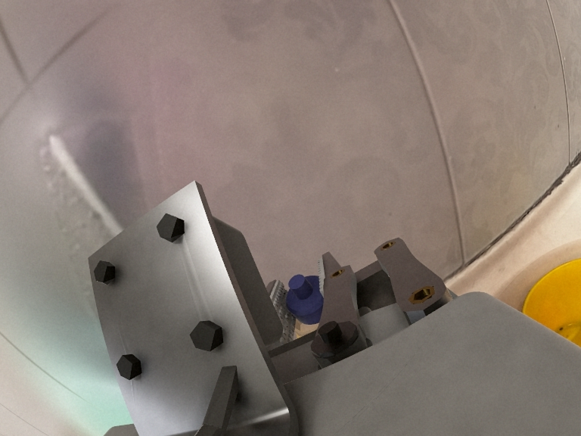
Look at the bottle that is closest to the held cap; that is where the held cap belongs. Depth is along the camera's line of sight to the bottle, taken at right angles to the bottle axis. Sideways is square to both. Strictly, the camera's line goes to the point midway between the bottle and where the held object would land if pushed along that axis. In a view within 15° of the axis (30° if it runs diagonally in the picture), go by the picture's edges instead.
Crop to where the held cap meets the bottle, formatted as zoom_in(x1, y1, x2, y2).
zoom_in(260, 260, 370, 370)
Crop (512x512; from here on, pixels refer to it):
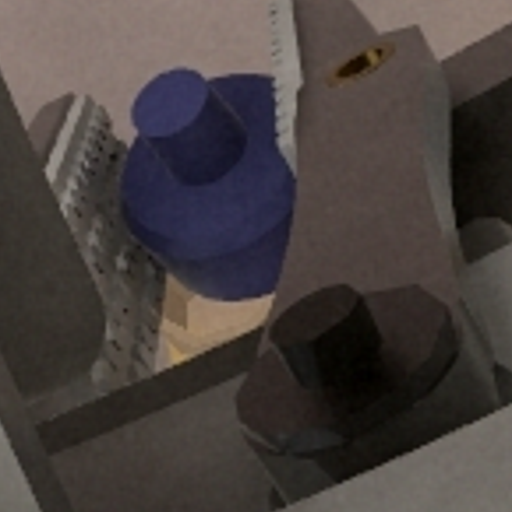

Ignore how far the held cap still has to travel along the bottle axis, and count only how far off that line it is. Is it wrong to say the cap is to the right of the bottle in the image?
No
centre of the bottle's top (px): (221, 277)
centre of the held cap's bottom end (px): (255, 208)
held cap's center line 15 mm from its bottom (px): (198, 138)
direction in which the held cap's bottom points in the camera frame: [0.47, 0.71, 0.53]
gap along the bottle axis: 8.5 mm
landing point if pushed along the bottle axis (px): (284, 248)
